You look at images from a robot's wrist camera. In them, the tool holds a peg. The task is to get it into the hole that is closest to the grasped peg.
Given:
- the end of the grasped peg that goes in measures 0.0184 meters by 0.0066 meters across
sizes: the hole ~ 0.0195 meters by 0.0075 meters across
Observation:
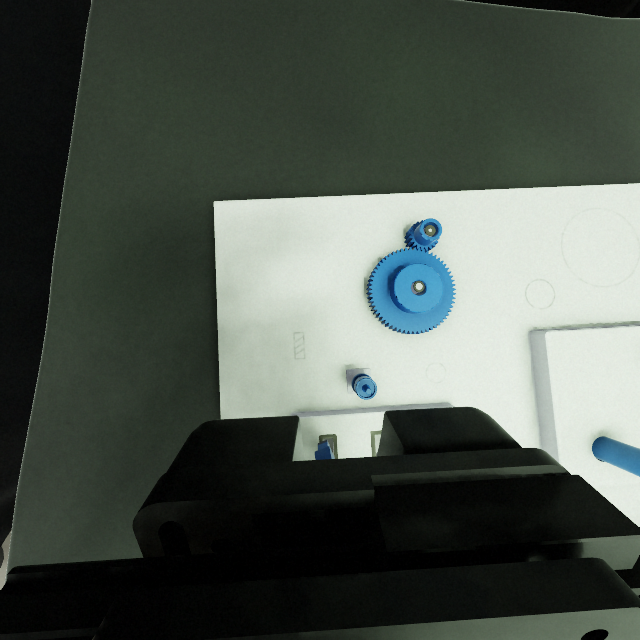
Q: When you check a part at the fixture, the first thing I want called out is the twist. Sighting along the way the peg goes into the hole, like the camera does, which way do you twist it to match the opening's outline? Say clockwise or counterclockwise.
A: clockwise
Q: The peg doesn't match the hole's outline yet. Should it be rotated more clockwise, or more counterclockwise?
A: It should be rotated more clockwise.
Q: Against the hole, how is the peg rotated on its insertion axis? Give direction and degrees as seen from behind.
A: Anticlockwise 19°
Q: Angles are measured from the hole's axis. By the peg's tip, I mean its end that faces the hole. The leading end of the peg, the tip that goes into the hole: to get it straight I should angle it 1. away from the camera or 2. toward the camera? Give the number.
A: 1
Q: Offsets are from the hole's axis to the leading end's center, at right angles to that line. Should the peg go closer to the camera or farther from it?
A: Farther
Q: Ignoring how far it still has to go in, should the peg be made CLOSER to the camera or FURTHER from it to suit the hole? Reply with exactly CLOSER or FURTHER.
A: FURTHER
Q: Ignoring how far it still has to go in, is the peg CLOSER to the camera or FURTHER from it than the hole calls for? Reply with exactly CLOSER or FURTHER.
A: CLOSER
